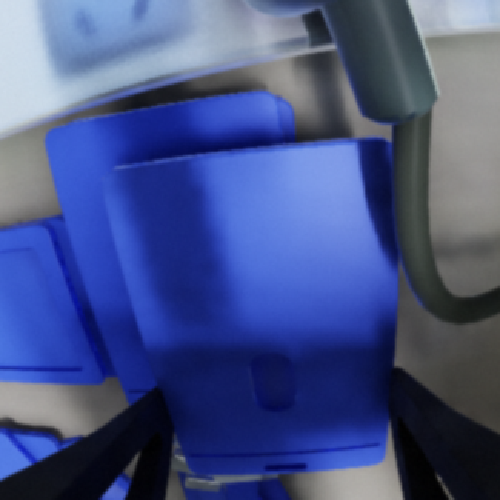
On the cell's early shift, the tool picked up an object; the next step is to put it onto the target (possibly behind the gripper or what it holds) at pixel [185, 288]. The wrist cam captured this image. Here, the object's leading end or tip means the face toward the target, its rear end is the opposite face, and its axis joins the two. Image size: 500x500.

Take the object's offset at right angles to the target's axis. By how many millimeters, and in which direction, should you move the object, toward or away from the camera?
3 mm toward the camera
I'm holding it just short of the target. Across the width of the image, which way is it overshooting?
To the right.
